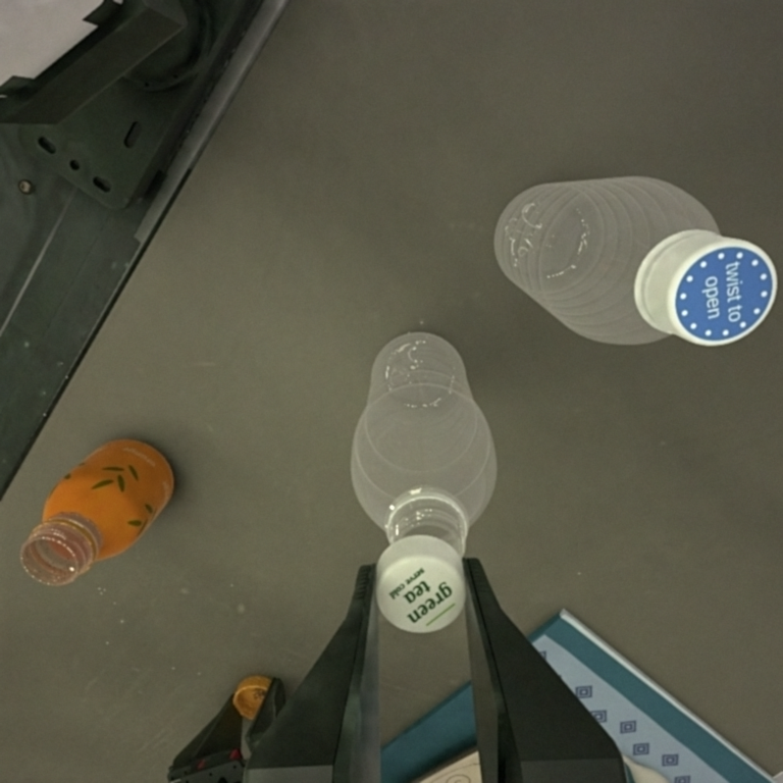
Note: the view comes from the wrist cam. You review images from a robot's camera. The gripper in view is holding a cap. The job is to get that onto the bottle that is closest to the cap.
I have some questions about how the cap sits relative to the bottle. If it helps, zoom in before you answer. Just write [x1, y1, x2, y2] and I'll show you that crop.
[310, 520, 460, 670]
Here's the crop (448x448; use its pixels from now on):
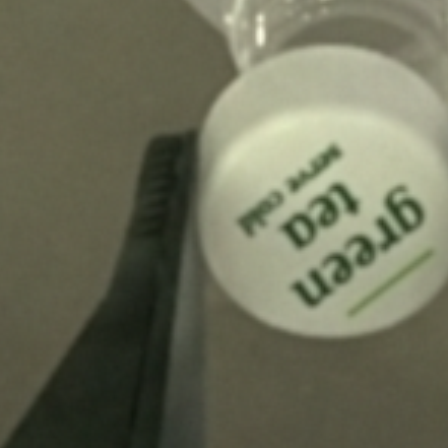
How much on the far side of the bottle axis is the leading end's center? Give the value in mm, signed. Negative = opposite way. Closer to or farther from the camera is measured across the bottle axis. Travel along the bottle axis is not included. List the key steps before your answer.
Leading end at [328, 160], bottle at [353, 95]
Gap along the axis ≈ 5.3 mm
Pushed straight on, it lands at [327, 131]
Its miss has a component of 35.1 px away from the camera
Scale that way ≈ 7.04 px/mm
Offset = 35.1 / 7.04 = 5.0 mm
Answer: 5.0
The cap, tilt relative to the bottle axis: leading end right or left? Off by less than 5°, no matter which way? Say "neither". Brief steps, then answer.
Leading end at [328, 160]
10 mm back along its center line: [332, 214]
If it were straight, that would be at [330, 219]
The difference has a component of 1.6 px right
At about 9.06 px/mm, that's 1.6 / 9.06 = 0.2 mm
Its rear end leans asin(0.2 / 10) = 1° that way, so its leading end points left
Answer: neither
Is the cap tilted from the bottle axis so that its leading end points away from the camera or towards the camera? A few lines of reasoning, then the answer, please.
If it were straight, the cap would be seen about 38° from end-on
It's seen about 35° from end-on
Its rear end leans 38 - 35 = 3° towards the camera, so its leading end points away from the camera
Answer: Away
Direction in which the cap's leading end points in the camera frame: [0.01, -0.28, 0.96]
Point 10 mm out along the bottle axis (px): [356, 150]
